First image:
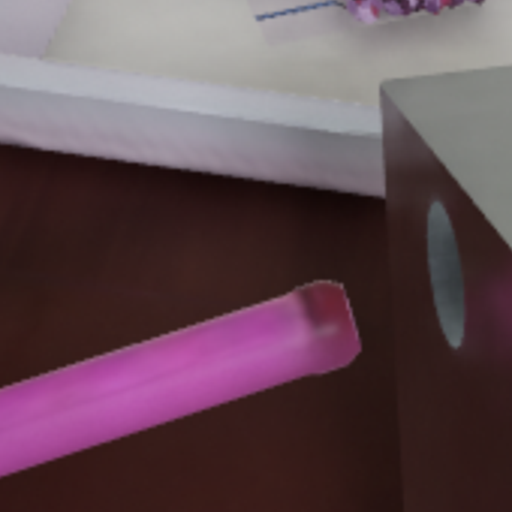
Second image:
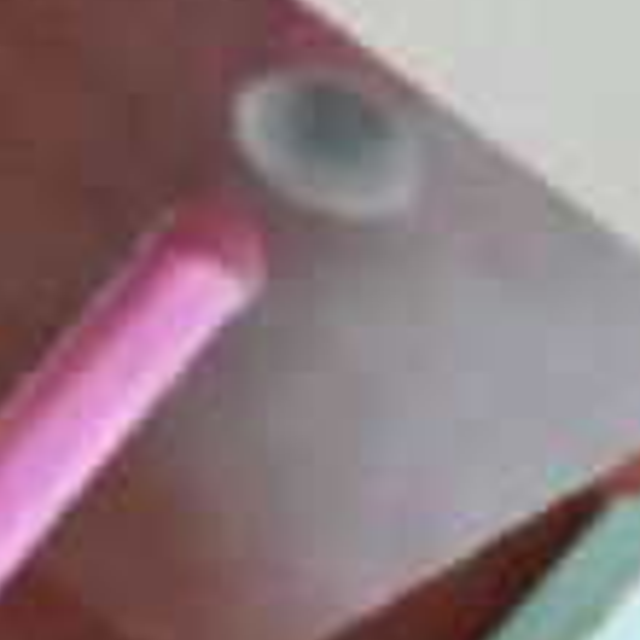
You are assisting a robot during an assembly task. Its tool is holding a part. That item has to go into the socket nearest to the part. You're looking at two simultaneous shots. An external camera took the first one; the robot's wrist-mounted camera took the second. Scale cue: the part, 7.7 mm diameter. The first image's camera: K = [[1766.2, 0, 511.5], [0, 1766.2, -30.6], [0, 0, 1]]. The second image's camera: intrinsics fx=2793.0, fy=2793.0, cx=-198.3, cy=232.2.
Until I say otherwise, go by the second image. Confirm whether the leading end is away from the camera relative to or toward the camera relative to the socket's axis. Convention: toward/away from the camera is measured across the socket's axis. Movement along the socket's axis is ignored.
Away
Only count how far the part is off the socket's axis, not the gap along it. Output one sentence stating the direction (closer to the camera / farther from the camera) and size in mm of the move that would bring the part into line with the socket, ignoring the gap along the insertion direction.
Move it 3.2 mm closer to the camera.
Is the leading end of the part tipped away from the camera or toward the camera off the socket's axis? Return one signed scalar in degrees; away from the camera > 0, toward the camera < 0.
-12
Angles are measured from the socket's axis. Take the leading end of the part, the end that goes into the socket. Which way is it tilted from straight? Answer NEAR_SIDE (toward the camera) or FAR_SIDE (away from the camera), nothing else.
NEAR_SIDE
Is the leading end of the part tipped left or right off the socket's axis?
Right
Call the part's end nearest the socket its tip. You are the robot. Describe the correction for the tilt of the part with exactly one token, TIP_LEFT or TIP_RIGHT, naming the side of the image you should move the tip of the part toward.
TIP_LEFT
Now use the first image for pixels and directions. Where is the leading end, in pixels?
[351, 316]
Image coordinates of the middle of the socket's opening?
[445, 274]
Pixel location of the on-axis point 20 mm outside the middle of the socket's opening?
[218, 308]
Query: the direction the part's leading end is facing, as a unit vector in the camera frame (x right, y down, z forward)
[0.95, -0.29, 0.11]
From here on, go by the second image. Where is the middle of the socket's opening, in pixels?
[324, 145]
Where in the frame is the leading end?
[226, 232]
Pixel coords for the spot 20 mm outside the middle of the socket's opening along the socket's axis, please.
[198, 354]
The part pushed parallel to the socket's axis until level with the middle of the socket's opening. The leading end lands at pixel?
[277, 150]
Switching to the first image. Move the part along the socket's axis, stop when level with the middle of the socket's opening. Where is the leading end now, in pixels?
[441, 302]
